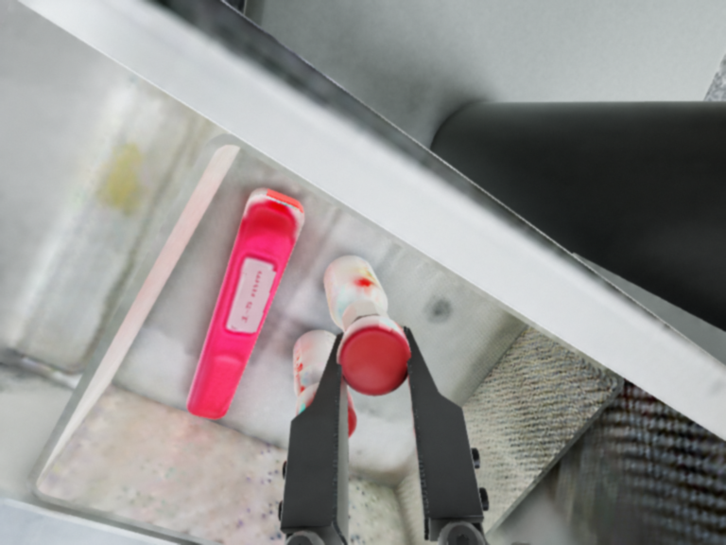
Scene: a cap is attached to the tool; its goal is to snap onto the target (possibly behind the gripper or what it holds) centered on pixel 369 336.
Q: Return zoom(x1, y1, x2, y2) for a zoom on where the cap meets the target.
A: zoom(330, 270, 450, 390)
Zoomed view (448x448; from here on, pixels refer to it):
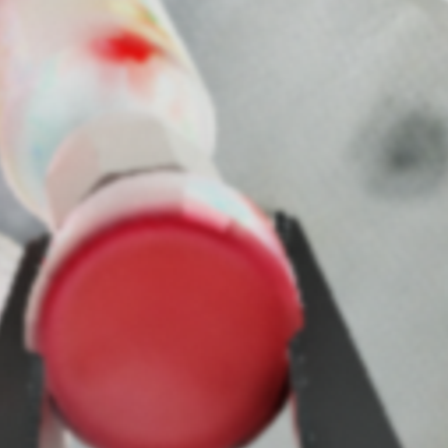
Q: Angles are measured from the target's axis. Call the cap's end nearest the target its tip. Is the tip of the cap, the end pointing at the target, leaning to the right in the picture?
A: Yes
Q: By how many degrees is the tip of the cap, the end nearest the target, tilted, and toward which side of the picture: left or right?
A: 7° to the right
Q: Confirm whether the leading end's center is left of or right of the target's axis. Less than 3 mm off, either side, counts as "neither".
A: neither
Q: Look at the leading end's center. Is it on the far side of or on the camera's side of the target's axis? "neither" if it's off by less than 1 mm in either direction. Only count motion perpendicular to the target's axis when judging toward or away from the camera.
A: neither
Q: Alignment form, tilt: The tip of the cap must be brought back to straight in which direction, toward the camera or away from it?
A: The tip must be brought back 18° toward the camera.
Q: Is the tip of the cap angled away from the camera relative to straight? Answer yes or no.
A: yes
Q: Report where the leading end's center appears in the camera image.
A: (168, 295)
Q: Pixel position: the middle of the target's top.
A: (148, 247)
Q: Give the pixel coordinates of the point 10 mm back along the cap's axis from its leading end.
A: (165, 330)
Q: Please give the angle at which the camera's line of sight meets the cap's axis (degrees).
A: 17
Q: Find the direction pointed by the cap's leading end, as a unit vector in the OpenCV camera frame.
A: [0.05, -0.12, 0.99]
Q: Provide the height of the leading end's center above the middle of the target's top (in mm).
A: 8
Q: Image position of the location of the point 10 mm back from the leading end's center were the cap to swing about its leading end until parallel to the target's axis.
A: (191, 358)
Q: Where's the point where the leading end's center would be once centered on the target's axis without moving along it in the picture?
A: (164, 293)
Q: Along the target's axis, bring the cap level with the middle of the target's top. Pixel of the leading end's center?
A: (151, 249)
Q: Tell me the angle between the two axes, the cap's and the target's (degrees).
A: 19
